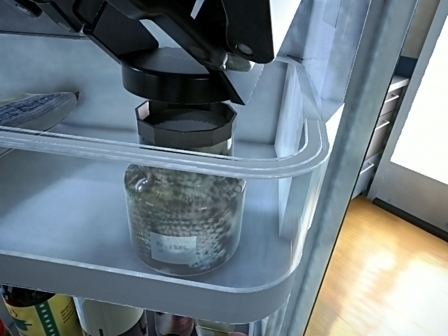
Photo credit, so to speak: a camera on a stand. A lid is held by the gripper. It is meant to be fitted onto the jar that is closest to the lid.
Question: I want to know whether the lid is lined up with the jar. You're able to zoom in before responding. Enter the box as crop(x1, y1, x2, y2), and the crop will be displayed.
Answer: crop(40, 10, 250, 220)
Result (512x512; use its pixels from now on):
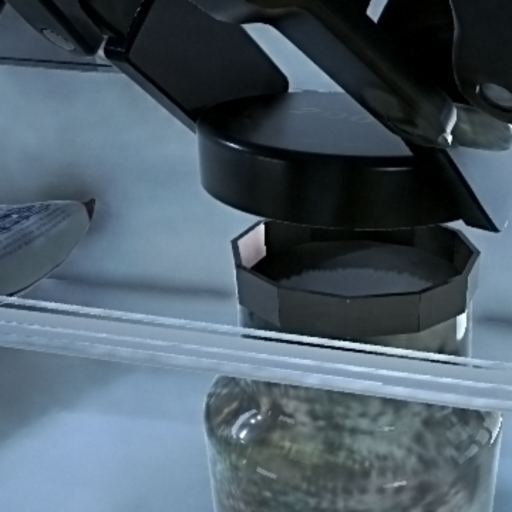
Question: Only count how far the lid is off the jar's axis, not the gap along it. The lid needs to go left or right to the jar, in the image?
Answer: Right
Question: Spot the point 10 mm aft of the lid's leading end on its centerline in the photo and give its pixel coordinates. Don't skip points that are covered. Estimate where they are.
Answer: (354, 129)
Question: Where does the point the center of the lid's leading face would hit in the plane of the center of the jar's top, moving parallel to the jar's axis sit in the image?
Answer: (353, 248)
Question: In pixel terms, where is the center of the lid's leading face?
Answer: (354, 180)
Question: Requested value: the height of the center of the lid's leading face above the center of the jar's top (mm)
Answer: 14.4 mm
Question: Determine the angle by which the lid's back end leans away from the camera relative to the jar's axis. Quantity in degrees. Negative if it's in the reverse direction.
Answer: 0.7
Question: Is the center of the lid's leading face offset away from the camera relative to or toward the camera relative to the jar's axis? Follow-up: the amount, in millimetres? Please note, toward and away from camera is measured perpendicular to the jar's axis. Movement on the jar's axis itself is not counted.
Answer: Toward, 1.9 mm
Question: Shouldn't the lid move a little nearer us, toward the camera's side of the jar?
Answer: No
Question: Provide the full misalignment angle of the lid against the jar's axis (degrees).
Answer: 0.7 degrees
